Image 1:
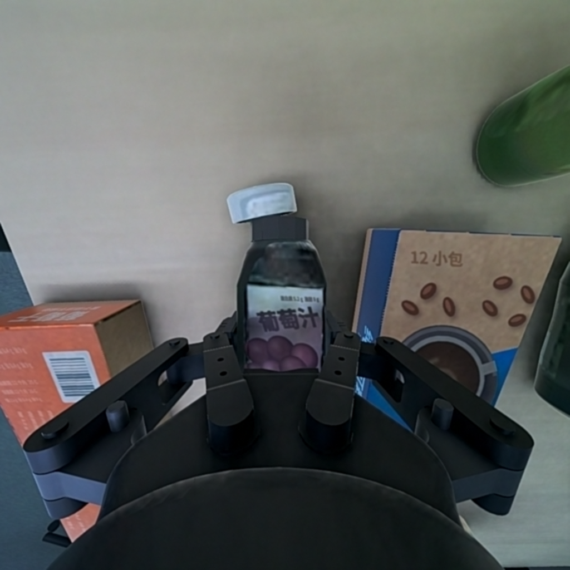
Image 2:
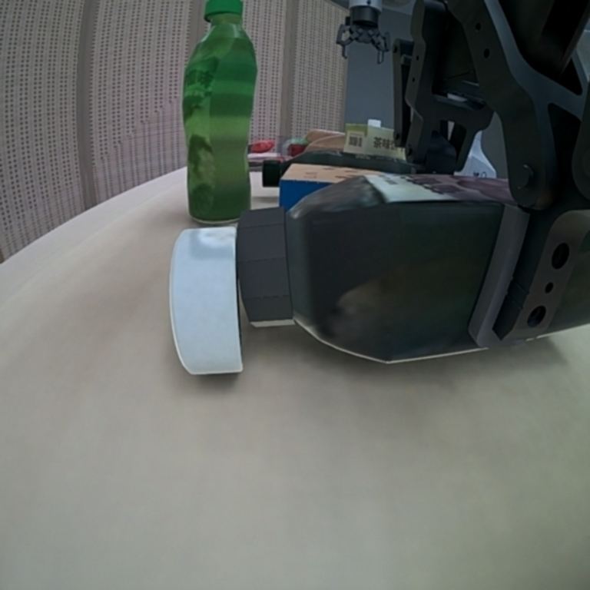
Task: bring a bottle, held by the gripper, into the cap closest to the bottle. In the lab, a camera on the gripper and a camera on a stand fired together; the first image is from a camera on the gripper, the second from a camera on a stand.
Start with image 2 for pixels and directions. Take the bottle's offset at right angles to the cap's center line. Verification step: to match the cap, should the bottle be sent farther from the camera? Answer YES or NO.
NO
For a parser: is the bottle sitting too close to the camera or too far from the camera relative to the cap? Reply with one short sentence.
It is too far from the camera.
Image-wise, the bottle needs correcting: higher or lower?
Lower
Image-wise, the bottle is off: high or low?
High
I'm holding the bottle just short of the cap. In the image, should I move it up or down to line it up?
down
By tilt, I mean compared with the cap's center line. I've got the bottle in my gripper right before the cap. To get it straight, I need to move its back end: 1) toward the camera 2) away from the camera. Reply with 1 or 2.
2
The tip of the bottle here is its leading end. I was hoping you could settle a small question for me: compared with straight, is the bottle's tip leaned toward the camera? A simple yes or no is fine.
No
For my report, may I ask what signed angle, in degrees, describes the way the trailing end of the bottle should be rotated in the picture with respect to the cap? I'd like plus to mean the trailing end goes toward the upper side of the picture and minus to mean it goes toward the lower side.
-3°
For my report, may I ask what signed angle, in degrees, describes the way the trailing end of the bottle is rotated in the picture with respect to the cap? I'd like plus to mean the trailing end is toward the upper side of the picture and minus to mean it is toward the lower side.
+3°
